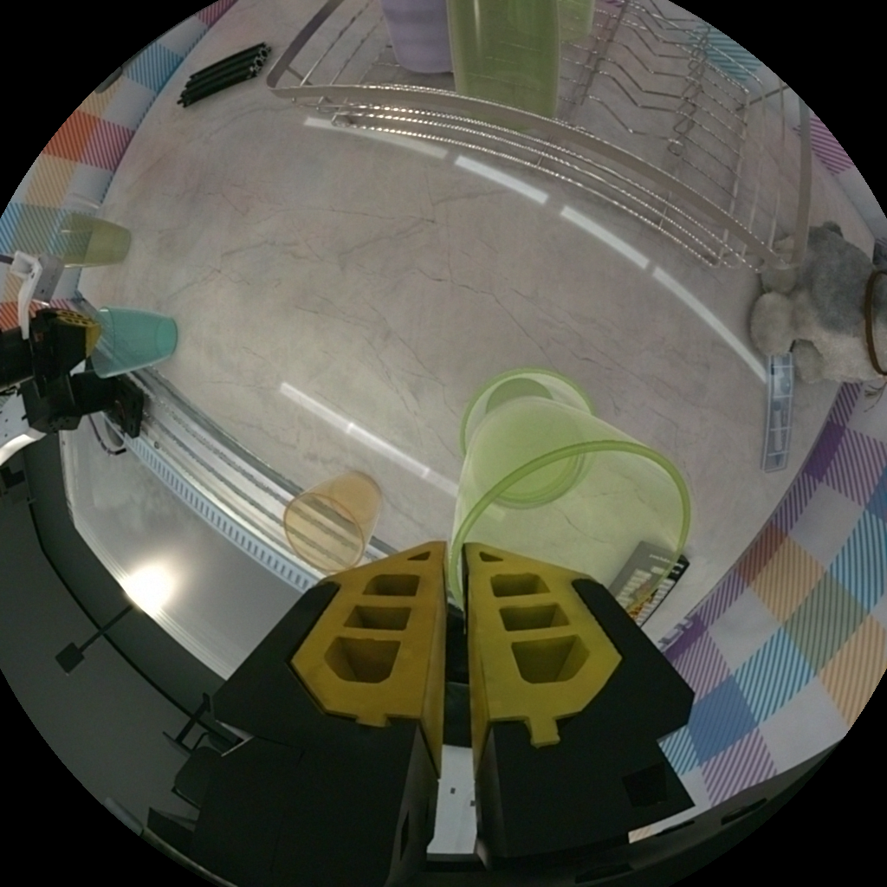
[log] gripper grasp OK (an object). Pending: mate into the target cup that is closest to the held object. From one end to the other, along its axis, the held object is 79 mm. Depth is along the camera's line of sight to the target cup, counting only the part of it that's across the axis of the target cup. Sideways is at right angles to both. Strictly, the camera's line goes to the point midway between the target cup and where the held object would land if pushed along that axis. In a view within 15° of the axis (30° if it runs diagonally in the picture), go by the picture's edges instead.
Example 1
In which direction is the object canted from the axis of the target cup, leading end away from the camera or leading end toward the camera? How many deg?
9° toward

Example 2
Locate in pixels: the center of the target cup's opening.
[531, 440]

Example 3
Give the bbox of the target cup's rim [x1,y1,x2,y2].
[464, 373, 595, 502]

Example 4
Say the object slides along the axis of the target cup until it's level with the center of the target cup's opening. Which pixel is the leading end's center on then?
[520, 431]

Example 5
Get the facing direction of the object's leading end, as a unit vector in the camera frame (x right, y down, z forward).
[0.01, -0.39, 0.92]

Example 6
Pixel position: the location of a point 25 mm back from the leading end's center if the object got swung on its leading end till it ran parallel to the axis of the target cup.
[529, 468]

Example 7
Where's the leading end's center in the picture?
[525, 450]

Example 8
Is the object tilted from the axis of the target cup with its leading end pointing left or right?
Left

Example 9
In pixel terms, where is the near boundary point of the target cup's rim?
[509, 376]

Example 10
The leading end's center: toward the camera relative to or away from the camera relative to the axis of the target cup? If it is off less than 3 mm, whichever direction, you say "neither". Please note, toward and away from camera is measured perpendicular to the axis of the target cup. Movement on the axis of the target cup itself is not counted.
Toward

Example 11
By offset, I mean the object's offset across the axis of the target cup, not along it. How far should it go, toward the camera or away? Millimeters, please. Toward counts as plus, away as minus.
-7 mm
